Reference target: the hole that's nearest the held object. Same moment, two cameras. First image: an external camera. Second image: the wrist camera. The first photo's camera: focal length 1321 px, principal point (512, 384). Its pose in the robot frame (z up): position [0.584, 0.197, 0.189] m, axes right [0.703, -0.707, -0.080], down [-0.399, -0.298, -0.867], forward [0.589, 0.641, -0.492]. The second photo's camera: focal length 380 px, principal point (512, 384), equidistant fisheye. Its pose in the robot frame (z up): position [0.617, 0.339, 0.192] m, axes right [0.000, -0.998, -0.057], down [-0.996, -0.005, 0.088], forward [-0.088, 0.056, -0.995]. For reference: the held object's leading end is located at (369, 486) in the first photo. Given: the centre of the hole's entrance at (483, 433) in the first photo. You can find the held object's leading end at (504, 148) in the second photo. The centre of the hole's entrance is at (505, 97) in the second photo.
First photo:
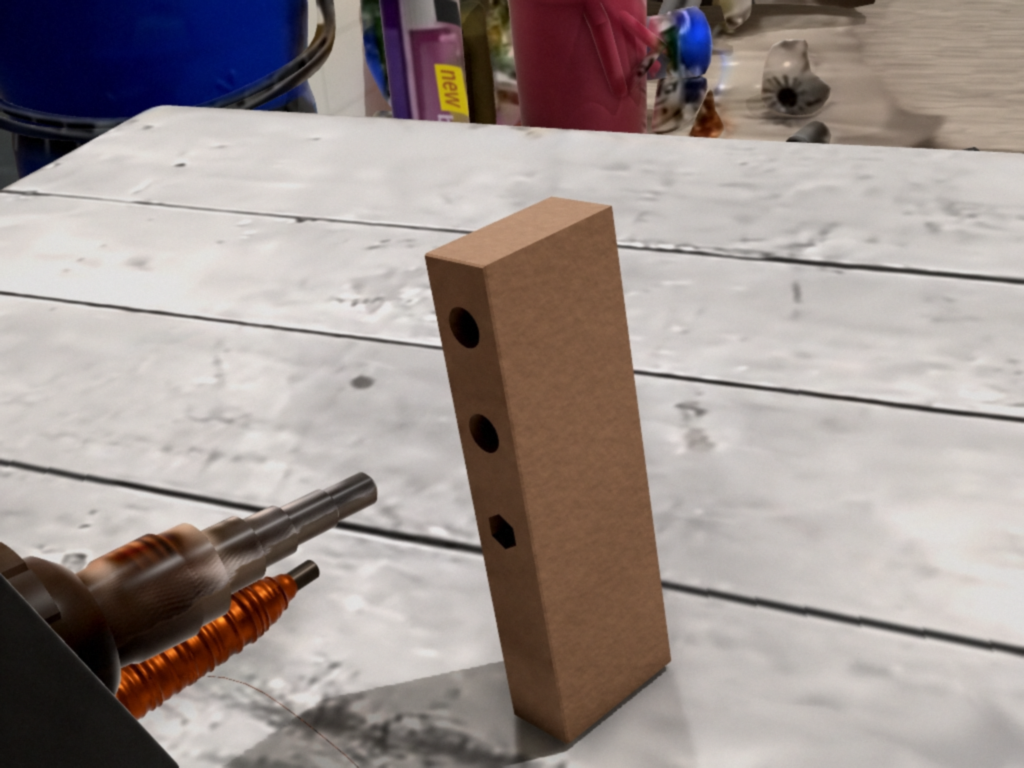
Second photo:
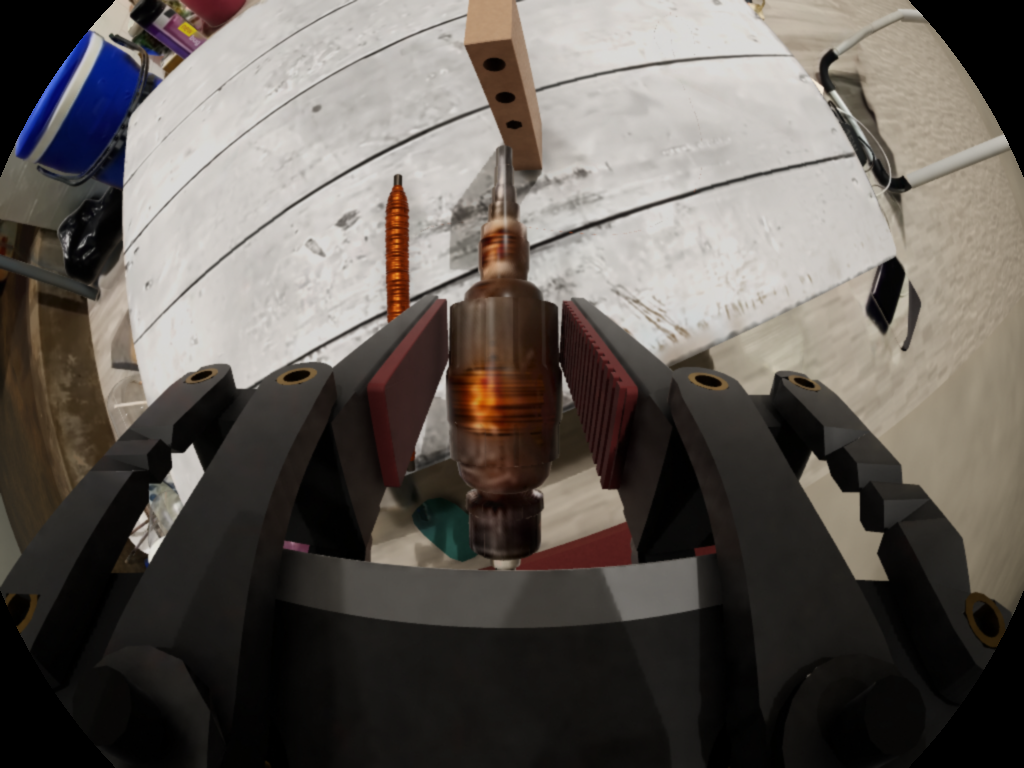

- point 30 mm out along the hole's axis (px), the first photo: (351, 509)
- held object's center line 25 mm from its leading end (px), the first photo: (243, 548)
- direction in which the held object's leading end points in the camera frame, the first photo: [0.70, -0.33, 0.63]
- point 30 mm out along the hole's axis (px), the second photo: (503, 160)
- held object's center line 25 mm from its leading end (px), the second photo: (504, 208)
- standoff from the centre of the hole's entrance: 26.1 mm
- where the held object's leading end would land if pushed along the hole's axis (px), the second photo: (505, 93)
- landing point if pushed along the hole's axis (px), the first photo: (483, 421)
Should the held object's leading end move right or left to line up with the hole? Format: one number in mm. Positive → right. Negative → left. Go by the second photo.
0.0
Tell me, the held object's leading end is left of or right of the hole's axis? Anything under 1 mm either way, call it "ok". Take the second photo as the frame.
ok
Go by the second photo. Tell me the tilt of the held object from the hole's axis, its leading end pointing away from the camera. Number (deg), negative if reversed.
5
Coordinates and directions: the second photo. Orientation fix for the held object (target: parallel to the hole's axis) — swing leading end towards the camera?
yes
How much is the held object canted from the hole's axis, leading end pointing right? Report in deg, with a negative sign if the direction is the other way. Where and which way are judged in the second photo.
-1
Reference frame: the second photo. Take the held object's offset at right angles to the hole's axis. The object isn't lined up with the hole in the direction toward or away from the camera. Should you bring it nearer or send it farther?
Farther
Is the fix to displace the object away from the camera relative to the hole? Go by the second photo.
Yes
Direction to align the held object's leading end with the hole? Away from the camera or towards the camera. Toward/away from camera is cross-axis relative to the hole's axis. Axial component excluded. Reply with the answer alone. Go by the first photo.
away
